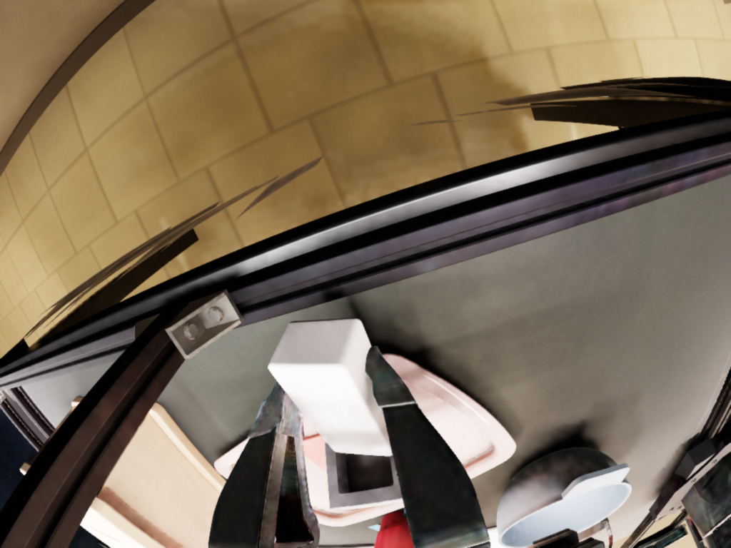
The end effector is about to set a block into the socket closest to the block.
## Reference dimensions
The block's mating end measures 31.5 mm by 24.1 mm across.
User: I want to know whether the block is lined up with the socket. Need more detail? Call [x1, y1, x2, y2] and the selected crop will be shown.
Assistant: [180, 268, 460, 548]
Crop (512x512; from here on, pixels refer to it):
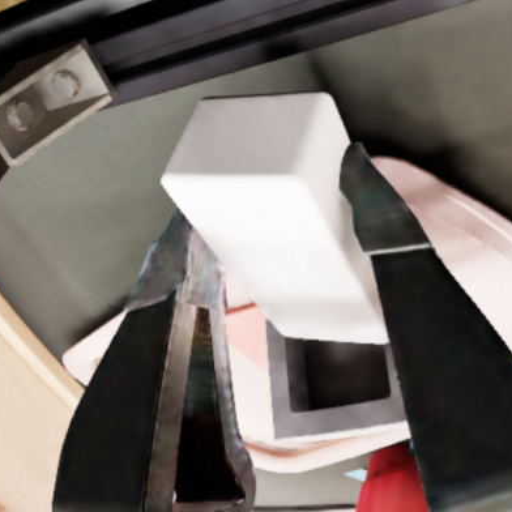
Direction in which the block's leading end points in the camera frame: [0.28, 0.79, 0.54]

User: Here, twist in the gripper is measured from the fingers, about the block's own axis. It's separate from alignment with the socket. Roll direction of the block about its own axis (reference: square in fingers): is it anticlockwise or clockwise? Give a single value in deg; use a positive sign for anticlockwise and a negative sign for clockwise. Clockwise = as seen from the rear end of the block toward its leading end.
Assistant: -16
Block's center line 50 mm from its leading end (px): (281, 201)
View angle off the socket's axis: 30°
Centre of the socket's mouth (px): (334, 365)

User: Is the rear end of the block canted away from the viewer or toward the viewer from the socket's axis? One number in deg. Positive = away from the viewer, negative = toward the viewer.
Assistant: -6

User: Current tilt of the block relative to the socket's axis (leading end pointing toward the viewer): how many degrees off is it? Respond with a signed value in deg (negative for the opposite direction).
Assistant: -6
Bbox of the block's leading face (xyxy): [282, 266, 403, 346]
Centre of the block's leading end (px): (343, 304)
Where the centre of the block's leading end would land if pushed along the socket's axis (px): (355, 308)

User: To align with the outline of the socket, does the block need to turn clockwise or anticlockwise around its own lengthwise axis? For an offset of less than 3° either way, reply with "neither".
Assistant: Anticlockwise

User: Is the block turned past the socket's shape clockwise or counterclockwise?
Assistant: clockwise

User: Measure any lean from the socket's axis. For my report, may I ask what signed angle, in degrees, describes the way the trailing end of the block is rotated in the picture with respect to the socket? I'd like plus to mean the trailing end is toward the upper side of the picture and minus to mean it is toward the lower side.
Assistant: +18°

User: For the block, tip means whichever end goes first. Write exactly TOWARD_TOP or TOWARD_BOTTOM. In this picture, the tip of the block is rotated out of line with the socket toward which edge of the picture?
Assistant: TOWARD_BOTTOM

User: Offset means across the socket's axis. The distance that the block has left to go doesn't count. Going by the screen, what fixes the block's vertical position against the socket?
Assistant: Bring it lower

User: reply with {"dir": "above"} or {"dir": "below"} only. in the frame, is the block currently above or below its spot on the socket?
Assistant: {"dir": "above"}

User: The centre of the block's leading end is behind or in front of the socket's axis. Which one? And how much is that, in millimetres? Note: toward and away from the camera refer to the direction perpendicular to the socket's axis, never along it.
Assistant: In front, 1.1 mm

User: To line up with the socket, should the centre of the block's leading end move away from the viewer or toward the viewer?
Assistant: Away
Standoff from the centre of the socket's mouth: 7.3 mm
